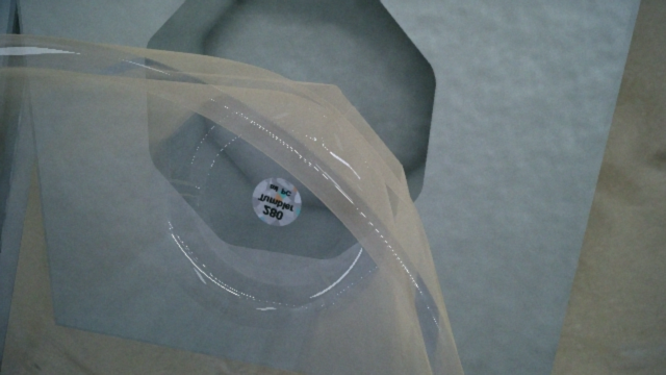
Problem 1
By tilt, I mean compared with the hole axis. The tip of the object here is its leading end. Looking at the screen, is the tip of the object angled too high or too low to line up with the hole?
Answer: Too low
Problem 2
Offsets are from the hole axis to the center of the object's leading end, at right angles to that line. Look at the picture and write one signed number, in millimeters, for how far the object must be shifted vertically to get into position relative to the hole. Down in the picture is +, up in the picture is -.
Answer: -19.6 mm
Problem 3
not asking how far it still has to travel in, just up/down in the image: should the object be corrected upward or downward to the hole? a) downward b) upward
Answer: b
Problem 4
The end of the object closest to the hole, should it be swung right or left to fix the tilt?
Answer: It should be swung right.
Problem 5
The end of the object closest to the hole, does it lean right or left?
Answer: It leans left.
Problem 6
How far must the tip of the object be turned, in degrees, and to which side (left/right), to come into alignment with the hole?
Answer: 2.9 degrees, right
